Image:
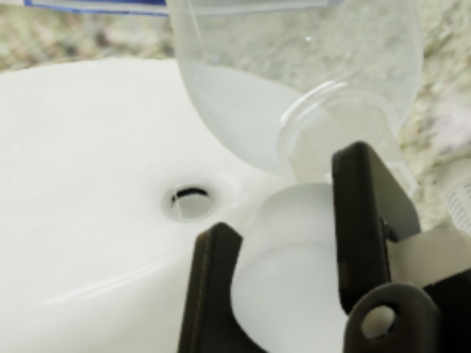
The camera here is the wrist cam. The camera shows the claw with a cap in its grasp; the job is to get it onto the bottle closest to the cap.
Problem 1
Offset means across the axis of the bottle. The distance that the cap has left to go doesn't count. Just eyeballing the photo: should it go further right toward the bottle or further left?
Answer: It should go further right.

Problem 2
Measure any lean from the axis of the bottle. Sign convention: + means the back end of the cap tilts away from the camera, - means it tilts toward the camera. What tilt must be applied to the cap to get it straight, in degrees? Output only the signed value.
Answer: +25

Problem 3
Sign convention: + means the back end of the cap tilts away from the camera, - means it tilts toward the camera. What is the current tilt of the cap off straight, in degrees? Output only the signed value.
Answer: -25

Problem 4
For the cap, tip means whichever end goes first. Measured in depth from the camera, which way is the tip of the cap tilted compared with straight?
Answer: Away from the camera

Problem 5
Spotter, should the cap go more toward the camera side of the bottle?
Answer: No

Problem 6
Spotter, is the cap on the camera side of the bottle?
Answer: Yes

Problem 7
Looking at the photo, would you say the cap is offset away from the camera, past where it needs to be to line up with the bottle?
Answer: No

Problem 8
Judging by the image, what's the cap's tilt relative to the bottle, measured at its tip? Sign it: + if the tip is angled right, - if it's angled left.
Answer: 13°
